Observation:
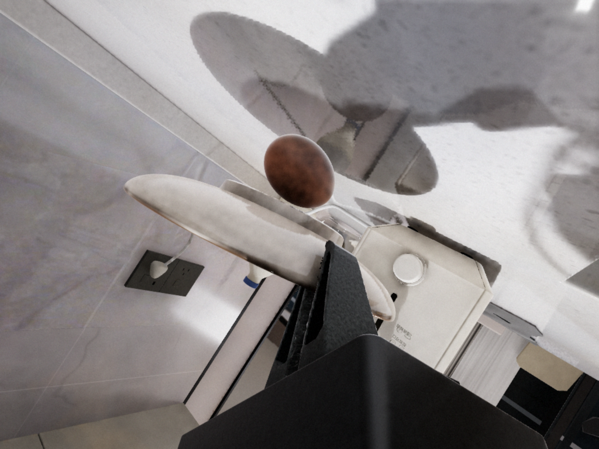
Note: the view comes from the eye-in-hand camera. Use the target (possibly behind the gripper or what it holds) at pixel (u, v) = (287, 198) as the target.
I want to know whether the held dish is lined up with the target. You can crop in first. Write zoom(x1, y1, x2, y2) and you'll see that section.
zoom(200, 90, 380, 270)
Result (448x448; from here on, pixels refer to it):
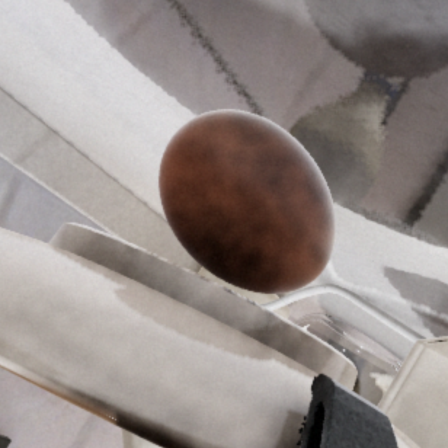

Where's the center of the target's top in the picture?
[216, 270]

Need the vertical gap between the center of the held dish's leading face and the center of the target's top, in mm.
7.3

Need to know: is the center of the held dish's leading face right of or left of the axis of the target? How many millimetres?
3.7 mm right

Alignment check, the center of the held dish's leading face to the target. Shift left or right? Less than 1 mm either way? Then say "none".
left

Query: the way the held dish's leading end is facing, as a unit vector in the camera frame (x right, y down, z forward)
[0.45, -0.89, 0.07]

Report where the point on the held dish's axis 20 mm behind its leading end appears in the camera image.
[180, 366]

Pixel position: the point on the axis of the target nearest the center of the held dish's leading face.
[202, 292]

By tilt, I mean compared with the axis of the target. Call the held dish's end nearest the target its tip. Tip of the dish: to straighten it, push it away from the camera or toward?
Toward

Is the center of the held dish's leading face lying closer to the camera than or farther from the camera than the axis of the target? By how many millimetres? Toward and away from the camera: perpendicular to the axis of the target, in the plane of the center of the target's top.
Hard to tell from this view: somewhere between 25.0 mm closer and 0.0 mm. A closer look or another angle would help.

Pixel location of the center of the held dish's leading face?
[213, 299]

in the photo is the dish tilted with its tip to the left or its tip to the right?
left

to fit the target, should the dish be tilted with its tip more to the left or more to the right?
right
